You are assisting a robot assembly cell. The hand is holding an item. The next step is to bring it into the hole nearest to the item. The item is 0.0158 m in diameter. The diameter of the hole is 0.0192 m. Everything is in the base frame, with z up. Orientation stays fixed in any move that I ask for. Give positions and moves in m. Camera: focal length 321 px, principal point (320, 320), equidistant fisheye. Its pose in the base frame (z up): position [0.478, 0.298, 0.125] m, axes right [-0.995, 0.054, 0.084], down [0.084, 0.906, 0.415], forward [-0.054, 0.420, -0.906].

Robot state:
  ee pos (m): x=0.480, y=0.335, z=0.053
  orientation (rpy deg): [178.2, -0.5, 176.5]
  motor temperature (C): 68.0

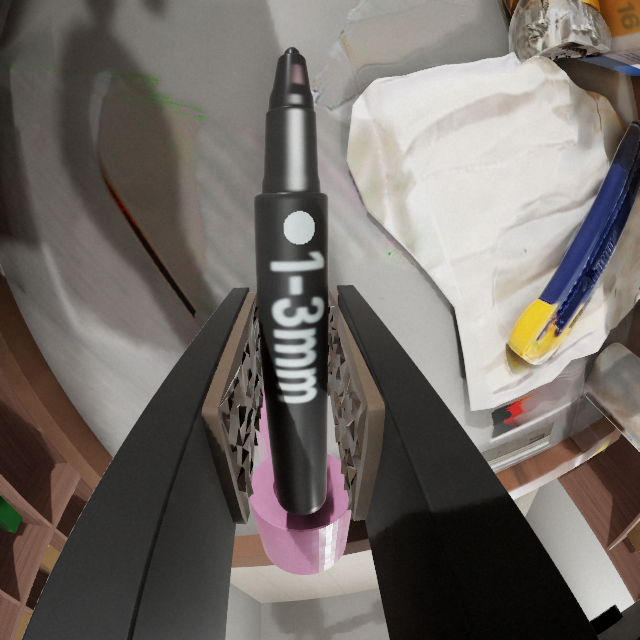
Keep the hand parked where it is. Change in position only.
x=0.000, y=0.000, z=0.000

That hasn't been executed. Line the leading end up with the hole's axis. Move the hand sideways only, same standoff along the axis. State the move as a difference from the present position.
x=0.000, y=0.000, z=-0.007

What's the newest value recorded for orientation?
[178.2, -0.5, 176.5]
